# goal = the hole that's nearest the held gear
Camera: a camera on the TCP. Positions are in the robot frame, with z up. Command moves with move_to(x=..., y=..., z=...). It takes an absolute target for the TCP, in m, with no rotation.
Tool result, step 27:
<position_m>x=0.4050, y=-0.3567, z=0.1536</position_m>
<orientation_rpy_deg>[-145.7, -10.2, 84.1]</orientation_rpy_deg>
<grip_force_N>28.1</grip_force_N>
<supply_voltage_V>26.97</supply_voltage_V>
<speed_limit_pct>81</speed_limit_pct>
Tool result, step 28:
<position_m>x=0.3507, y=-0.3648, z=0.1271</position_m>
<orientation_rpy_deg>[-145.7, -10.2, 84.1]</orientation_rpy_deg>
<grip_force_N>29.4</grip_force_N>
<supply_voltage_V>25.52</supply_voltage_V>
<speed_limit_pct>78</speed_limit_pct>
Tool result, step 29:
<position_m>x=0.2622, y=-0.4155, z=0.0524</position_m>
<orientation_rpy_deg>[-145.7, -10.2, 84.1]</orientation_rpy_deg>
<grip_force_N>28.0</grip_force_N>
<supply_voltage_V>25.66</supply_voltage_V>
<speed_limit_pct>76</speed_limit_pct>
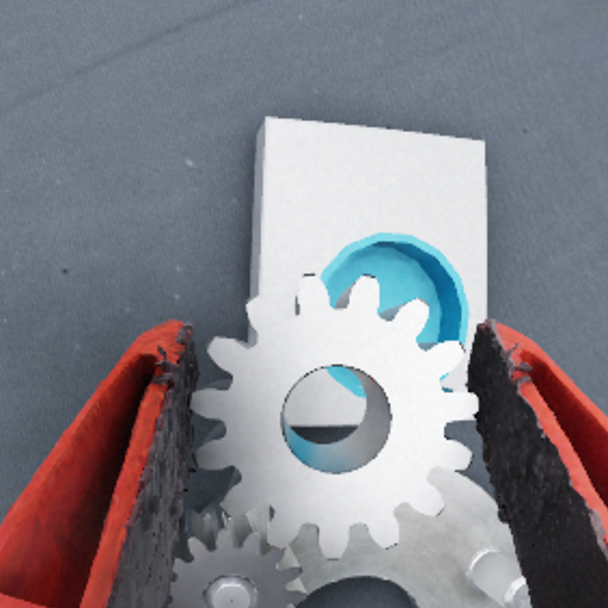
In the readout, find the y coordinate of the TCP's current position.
-0.4155 m
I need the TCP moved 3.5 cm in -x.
move_to(x=0.2272, y=-0.4155, z=0.0524)
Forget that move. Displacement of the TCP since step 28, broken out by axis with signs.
x=-0.0885, y=-0.0507, z=-0.0747
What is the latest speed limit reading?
76%
